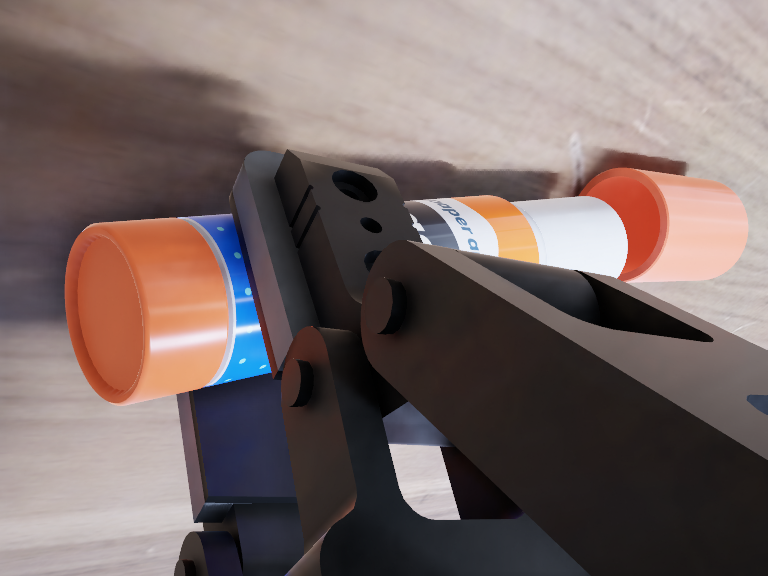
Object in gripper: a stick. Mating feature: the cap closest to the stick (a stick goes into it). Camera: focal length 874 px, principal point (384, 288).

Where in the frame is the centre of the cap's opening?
(616, 225)
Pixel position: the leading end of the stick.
(585, 244)
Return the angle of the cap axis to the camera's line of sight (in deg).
34
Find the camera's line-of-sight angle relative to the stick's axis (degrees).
35
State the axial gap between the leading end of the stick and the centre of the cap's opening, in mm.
7.9
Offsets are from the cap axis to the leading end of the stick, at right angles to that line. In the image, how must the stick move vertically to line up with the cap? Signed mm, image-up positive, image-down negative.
+4.4 mm
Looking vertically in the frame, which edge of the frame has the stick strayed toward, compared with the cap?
The bottom edge
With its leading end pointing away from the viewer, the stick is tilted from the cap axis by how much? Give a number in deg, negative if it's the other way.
2
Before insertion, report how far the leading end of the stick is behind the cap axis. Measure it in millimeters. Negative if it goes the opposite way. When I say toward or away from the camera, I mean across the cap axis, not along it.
2.1
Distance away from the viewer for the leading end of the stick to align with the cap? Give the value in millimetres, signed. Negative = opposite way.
-2.1
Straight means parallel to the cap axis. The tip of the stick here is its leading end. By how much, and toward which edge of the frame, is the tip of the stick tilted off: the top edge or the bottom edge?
6° toward the top edge
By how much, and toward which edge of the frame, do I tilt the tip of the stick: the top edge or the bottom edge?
6° toward the bottom edge
